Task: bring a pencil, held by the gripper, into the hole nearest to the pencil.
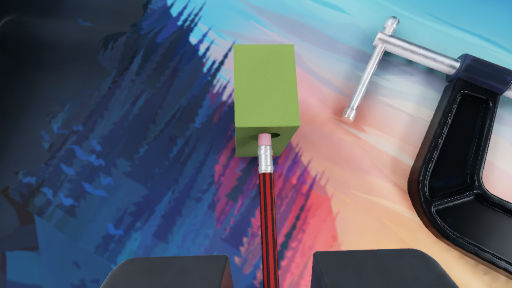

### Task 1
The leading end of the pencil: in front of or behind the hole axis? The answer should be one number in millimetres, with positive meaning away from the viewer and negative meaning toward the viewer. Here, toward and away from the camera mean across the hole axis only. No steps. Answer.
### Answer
-6

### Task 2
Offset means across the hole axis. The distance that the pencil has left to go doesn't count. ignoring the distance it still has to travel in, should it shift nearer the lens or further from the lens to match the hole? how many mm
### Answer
further from the lens, 6 mm

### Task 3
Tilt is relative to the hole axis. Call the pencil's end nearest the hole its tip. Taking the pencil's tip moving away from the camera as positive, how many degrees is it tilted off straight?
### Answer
-2.9°

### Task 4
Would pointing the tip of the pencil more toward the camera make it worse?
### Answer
Yes

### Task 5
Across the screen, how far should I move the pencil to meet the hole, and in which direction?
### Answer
3 mm to the right

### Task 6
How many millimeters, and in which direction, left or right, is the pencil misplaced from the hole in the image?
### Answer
3 mm, left

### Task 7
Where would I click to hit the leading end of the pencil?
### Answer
[264, 134]

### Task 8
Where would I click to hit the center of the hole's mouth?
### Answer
[270, 135]

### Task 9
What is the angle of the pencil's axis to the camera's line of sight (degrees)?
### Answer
76.6

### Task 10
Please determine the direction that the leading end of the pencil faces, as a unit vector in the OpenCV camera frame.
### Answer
[-0.04, -0.98, 0.20]

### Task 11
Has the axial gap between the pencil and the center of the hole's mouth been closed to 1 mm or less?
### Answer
Yes

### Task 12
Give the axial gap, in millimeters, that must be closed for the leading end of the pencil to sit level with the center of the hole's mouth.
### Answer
1 mm

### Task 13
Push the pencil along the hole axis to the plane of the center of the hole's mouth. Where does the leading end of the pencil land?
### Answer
[264, 132]

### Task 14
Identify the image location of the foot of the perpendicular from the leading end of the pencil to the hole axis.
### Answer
[270, 137]
